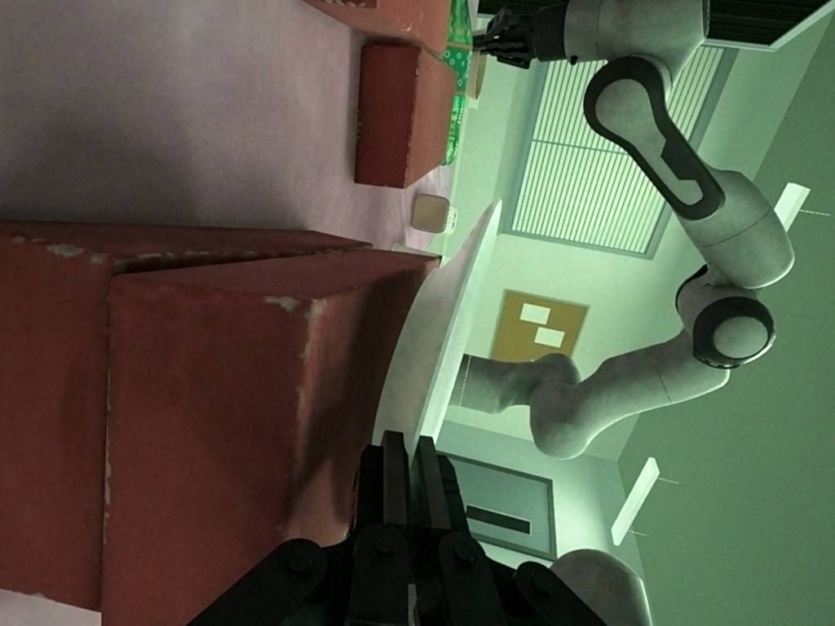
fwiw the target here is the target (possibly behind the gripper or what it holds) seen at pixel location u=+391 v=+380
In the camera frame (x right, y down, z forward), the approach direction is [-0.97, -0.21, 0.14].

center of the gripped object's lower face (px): x=409, y=362
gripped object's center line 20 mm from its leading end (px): x=447, y=374
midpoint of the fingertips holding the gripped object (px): x=402, y=469
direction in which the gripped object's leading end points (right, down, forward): [-0.95, -0.28, 0.16]
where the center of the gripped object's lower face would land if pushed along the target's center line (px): x=393, y=358

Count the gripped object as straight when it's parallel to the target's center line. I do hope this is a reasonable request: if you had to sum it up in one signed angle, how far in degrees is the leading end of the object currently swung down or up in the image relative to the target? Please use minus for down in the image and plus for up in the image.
+5°

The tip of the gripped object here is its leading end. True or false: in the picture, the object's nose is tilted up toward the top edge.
True

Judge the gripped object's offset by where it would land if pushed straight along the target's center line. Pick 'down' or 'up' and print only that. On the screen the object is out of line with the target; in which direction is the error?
up

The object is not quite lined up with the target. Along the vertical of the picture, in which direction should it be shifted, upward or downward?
Downward

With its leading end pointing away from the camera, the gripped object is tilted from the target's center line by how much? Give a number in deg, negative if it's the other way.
+1

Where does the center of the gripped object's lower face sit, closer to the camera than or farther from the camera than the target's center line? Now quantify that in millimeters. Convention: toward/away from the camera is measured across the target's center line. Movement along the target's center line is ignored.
Can't tell exactly from this view: probably between 18.0 mm closer and 4.0 mm closer. I'd look again from closer, or from another side.
